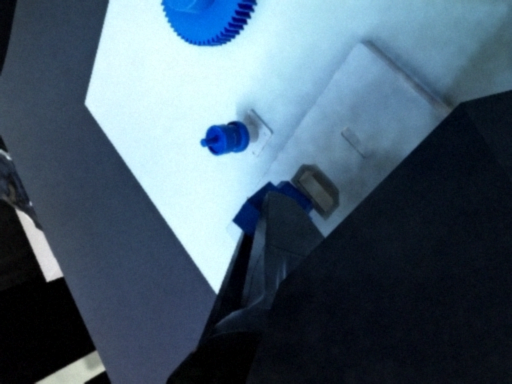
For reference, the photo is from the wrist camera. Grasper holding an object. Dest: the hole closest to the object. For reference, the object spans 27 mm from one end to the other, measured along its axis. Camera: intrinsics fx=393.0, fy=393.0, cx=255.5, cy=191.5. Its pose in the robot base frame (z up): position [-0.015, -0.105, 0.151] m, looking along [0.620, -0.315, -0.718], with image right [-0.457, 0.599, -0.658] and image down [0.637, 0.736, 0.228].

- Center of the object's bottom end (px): (295, 197)
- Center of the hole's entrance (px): (316, 189)
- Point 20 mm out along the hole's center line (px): (288, 200)
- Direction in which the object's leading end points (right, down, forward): [0.50, -0.42, 0.76]
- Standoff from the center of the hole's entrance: 15.3 mm
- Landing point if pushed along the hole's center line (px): (316, 188)

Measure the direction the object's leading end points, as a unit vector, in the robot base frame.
[-0.03, -0.24, -0.97]

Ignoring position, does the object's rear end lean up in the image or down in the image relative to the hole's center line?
Down

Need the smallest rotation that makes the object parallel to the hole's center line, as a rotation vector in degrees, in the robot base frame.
[14, -2, 0]

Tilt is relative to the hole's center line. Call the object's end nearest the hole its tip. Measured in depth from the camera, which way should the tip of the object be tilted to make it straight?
Toward the camera

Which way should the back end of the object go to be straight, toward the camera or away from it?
Away from the camera, by 4°.

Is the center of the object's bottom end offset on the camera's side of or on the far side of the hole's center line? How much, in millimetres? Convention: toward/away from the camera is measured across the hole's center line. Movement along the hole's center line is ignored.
Far side, 0.2 mm

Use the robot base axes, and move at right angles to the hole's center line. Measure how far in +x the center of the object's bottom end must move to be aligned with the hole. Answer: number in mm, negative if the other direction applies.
-0.1

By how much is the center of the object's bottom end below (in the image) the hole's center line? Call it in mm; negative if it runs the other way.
-0.2

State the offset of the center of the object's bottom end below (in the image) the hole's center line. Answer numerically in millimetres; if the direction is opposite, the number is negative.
-0.2
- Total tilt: 14°
